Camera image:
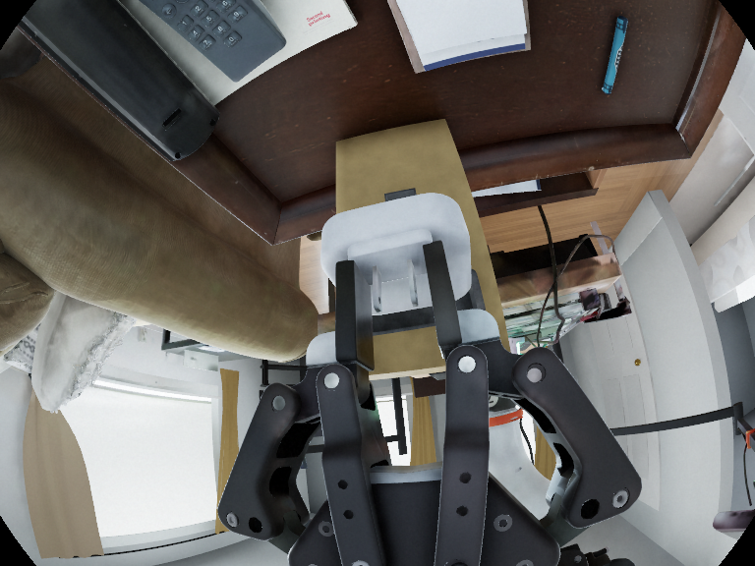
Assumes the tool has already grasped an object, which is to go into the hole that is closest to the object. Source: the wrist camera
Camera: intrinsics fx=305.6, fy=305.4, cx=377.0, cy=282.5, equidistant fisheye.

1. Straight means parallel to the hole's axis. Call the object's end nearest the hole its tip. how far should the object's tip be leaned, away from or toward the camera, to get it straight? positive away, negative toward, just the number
+7°

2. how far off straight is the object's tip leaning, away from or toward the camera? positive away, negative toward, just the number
-7°

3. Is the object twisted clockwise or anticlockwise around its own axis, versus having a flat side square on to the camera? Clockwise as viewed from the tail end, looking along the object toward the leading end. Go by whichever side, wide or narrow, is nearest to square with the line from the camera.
clockwise

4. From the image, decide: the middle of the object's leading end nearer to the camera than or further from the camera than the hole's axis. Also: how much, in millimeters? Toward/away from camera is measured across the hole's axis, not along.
further, 2.6 mm

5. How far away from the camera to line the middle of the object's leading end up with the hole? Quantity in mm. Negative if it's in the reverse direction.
-2.6

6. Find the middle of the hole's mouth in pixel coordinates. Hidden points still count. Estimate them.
[416, 303]

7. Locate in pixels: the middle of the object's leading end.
[411, 292]

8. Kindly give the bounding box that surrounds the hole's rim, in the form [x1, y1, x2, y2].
[358, 271, 478, 334]

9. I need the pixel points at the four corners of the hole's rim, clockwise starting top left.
[358, 290], [469, 271], [478, 316], [360, 334]

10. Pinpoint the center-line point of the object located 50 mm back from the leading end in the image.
[389, 235]

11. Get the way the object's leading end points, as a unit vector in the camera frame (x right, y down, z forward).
[0.26, 0.46, 0.85]

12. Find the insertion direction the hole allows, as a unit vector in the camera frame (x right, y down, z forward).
[0.23, 0.37, 0.90]

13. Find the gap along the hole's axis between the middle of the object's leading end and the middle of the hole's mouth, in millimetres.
10.8 mm

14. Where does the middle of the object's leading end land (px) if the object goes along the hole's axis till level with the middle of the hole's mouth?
[414, 299]
